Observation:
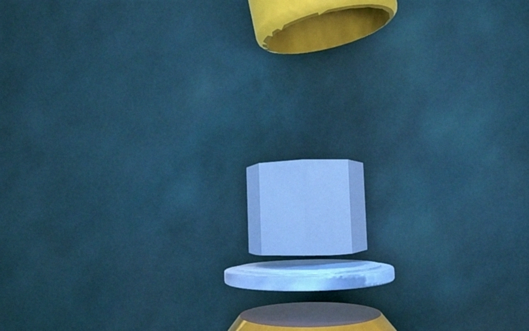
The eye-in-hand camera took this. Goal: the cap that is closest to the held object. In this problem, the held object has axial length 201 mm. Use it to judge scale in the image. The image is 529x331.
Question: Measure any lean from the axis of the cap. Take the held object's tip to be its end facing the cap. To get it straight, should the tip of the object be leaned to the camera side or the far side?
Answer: Lean it 2° to the camera side.
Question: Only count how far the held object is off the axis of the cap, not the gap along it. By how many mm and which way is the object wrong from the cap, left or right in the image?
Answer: 10.4 mm left
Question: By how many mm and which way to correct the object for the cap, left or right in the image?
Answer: 10.4 mm right
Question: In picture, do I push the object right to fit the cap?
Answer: Yes
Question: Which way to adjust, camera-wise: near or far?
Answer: Near.
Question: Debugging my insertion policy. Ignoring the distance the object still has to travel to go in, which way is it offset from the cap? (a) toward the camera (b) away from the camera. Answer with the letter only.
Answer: b
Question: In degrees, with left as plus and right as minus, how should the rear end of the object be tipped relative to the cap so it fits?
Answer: -10°
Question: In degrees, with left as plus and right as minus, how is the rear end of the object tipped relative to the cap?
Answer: +10°
